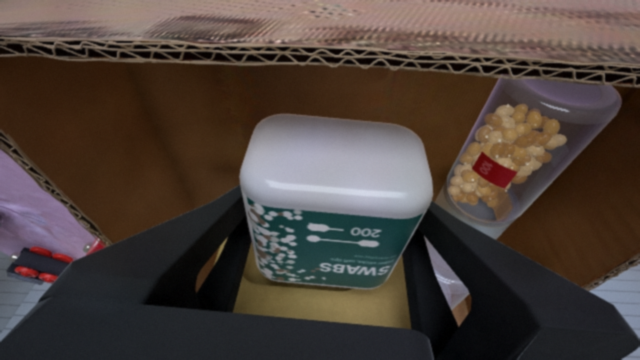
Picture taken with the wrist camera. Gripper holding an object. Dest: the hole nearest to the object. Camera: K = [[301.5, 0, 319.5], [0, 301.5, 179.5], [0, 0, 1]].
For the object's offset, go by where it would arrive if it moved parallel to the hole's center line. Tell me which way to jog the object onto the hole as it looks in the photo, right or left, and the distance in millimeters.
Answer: Left, 10.3 millimeters
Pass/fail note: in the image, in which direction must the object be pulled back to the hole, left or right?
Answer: Left
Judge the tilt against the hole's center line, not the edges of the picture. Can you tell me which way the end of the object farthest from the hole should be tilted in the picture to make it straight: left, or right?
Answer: Left
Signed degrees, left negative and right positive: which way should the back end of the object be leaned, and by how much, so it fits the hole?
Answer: -3°
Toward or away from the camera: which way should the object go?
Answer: Away from the camera
